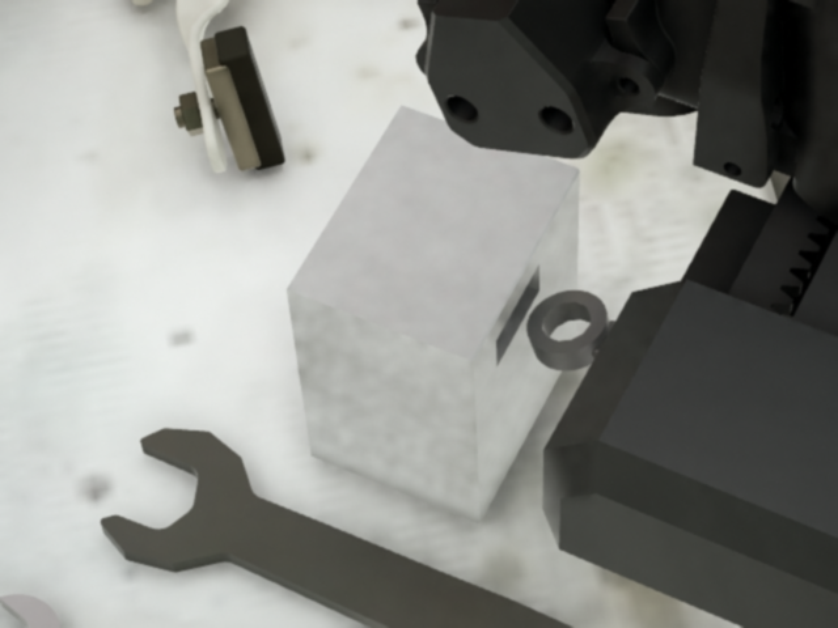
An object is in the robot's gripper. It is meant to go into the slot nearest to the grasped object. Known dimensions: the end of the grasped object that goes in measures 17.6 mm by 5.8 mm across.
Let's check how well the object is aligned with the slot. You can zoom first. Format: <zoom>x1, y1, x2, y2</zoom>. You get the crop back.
<zoom>480, 260, 650, 430</zoom>
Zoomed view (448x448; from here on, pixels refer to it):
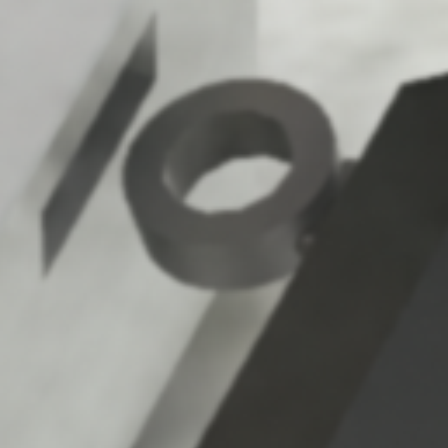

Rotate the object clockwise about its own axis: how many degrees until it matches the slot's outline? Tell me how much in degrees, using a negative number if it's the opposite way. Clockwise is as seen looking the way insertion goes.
-1

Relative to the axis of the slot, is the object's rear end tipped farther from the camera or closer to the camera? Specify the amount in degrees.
Closer, 14 degrees

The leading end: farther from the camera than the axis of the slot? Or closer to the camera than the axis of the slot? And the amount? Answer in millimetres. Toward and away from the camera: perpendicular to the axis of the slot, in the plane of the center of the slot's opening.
Closer, 0.3 mm

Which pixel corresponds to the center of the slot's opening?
(100, 144)

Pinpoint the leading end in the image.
(142, 163)

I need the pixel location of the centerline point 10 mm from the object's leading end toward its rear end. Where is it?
(250, 186)

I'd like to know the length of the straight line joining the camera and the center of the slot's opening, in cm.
53.0 cm

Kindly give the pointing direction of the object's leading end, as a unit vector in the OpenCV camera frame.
[-0.84, -0.18, 0.50]

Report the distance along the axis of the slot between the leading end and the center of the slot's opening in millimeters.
3.9 mm

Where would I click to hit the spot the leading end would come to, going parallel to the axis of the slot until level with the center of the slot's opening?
(98, 146)
